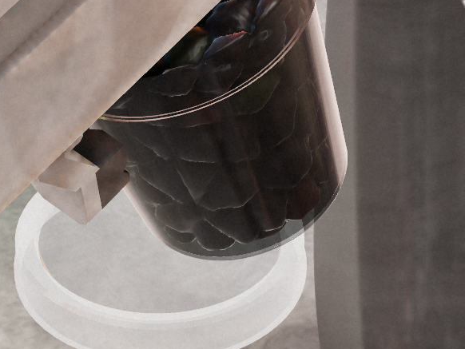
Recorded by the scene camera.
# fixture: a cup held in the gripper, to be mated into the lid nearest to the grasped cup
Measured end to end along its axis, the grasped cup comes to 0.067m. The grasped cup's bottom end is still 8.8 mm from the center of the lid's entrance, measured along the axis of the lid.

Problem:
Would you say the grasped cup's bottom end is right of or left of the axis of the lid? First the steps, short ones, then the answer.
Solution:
Lower end at (245, 182), lid at (159, 231)
Gap along the axis ≈ 8.8 mm
Pushed straight in, it lands at (244, 212)
Its miss has a component of 85.6 px right
Scale that way ≈ 4.18 px/mm
Offset = 85.6 / 4.18 = 20.5 mm
=> right

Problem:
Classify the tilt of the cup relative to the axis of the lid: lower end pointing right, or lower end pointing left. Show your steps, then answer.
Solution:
Lower end at (245, 182)
30 mm back along its center line: (208, 94)
If it were straight, that would be at (245, 79)
The difference has a component of 38.1 px left
At about 4.37 px/mm, that's 38.1 / 4.37 = 8.7 mm
Its top leans asin(8.7 / 30) = 17° that way, so its lower end points right
=> right

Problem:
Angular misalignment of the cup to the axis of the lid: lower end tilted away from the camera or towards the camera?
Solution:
away

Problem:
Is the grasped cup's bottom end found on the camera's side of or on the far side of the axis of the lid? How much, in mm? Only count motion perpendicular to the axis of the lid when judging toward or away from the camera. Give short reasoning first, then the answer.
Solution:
Lower end at (245, 182), lid at (159, 231)
Gap along the axis ≈ 8.8 mm
Pushed straight in, it lands at (244, 212)
Its miss has a component of 18.8 px away from the camera
Scale that way ≈ 2.6 px/mm
Offset = 18.8 / 2.6 = 7.2 mm
=> 7.2 mm to the far side
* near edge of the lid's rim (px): (157, 313)
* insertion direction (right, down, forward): [0.04, 0.79, 0.62]
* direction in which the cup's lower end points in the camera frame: [0.34, 0.67, 0.66]
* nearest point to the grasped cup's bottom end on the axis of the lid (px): (158, 202)
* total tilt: 18°
